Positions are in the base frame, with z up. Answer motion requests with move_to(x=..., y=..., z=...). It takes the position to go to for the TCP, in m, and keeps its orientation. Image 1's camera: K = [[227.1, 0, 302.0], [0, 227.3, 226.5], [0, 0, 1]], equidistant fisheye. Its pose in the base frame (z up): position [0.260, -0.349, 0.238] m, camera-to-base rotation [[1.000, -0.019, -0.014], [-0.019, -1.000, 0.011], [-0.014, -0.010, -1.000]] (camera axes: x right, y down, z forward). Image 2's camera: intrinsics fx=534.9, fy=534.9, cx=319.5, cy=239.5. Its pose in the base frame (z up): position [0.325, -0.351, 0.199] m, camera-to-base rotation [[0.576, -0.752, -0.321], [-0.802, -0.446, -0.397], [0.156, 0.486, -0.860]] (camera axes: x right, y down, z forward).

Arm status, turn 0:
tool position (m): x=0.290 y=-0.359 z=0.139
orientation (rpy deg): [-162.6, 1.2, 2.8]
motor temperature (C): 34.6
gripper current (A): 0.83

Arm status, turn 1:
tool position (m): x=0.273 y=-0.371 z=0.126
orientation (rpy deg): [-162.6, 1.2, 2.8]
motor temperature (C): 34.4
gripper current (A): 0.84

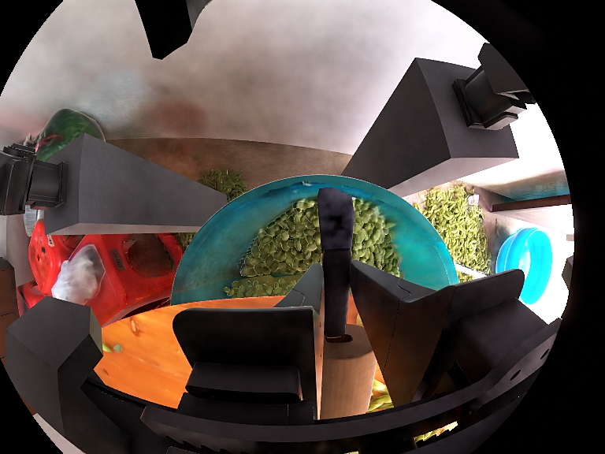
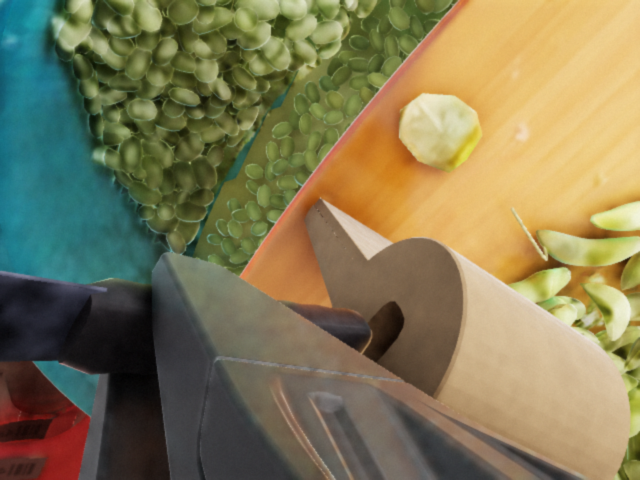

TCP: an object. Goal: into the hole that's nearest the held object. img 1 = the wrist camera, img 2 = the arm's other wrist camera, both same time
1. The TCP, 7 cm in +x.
move_to(x=0.343, y=-0.371, z=0.126)
